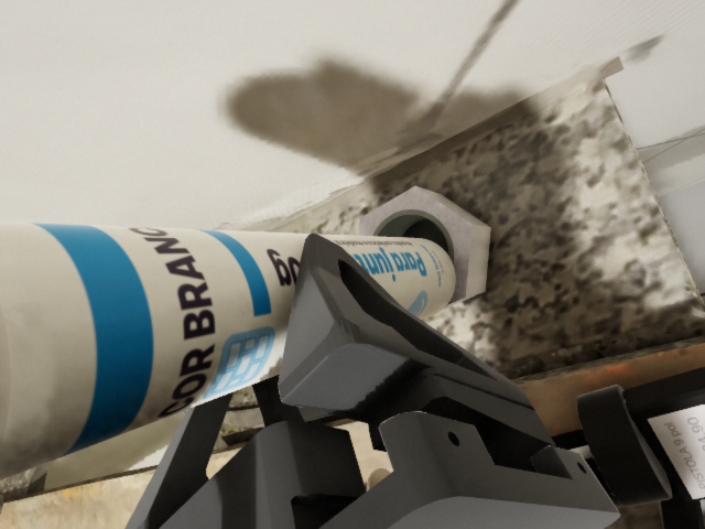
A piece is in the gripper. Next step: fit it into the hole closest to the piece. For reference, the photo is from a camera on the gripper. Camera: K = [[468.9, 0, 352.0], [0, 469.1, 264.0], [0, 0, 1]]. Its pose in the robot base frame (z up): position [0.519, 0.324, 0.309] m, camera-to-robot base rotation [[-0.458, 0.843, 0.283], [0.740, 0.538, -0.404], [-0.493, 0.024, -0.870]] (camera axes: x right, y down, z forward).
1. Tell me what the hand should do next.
Move the piece 13.9 mm toward the top of the picture and 5.1 mm to the far side. Then guide it straight in.
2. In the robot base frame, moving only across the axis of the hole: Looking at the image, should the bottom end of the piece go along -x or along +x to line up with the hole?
-x
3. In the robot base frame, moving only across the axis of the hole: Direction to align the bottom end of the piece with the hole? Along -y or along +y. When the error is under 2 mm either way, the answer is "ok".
-y
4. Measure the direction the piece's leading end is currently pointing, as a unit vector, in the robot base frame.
[-0.01, -0.01, -1.00]
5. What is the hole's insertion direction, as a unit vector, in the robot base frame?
[0.00, 0.00, -1.00]
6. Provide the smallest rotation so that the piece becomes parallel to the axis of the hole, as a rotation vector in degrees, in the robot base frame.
[0, 0, 0]
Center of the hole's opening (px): (409, 255)
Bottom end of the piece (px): (416, 278)
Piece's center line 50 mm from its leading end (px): (378, 284)
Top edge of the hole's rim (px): (406, 214)
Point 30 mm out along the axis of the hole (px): (388, 255)
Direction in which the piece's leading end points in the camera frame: [0.49, -0.03, 0.87]
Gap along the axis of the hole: 4.1 mm
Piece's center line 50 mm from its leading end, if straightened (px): (378, 283)
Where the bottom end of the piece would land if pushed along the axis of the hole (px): (418, 278)
